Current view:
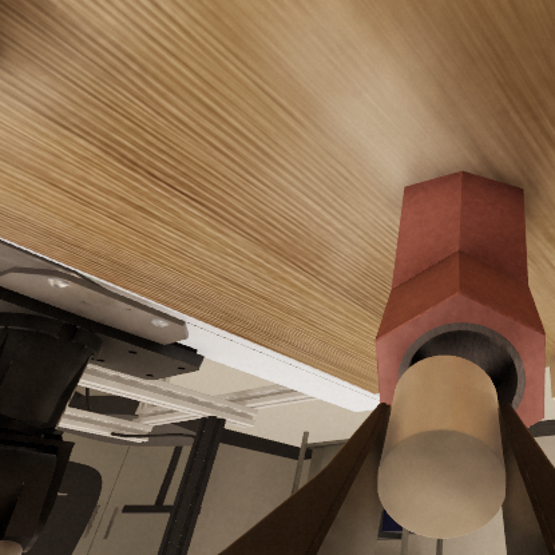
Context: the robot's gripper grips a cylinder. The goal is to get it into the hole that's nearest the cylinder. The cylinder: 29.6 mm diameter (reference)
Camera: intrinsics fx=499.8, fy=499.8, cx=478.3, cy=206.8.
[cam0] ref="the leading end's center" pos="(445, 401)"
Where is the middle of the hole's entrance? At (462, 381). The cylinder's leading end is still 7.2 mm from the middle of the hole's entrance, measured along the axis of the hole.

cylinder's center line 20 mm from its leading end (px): (443, 452)
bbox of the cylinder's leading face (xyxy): [394, 354, 497, 445]
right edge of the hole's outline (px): (518, 381)
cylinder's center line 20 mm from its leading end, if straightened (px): (444, 452)
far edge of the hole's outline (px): (461, 430)
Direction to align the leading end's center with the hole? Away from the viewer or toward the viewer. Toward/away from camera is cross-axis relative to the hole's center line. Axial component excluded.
toward
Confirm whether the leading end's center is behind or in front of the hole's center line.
behind
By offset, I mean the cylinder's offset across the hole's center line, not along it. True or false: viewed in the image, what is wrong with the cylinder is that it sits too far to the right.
False
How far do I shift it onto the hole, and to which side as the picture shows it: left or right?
4.6 mm to the right
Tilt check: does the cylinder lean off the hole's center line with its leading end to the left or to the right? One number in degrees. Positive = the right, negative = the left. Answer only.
1
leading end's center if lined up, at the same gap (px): (462, 396)
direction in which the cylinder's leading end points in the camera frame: [-0.03, -0.25, 0.97]
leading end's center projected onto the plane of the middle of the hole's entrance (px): (446, 386)
